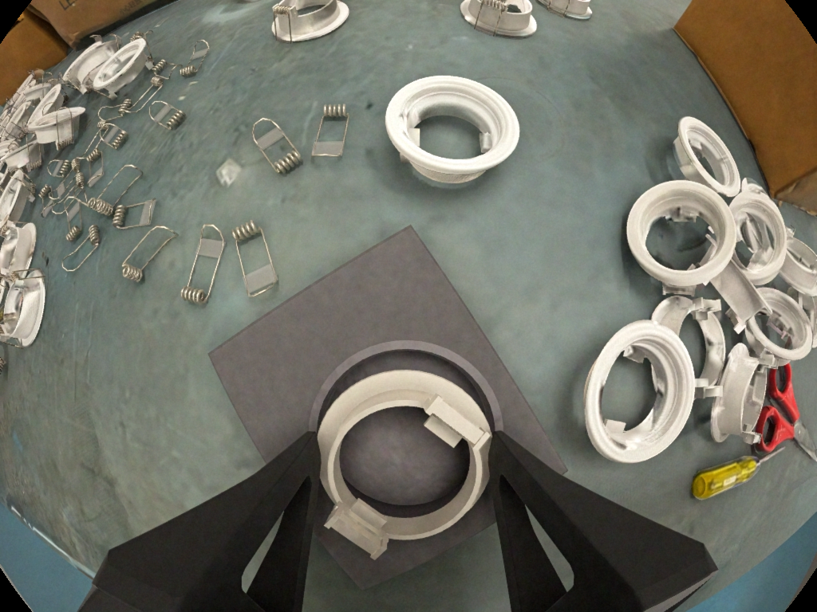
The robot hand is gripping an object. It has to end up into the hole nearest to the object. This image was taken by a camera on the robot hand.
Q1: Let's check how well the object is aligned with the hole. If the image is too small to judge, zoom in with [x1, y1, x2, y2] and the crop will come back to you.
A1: [220, 250, 560, 590]
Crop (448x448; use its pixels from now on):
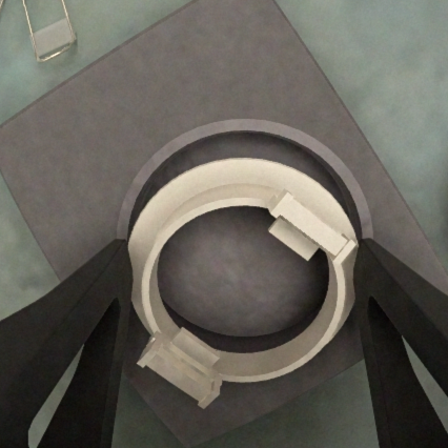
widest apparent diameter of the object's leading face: 233 px
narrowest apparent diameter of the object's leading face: 215 px
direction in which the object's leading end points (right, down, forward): [-0.01, 0.15, 0.99]
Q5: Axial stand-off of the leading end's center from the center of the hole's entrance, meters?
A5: Can't tell exactly from nearly end-on: about 0.0000 to 0.0100 m. A side view would help.
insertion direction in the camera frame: [-0.01, 0.18, 0.98]
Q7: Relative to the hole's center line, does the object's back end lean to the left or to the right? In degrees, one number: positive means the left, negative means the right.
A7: -0.3
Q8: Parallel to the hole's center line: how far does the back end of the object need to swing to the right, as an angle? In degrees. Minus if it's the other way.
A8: -0.3
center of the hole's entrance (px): (244, 248)
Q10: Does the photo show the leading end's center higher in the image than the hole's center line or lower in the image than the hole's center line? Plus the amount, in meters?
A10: lower, 0.0062 m
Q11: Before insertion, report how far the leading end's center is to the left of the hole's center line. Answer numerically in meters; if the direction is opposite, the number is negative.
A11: 0.0005
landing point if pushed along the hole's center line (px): (243, 270)
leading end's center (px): (243, 273)
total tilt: 1.3 deg
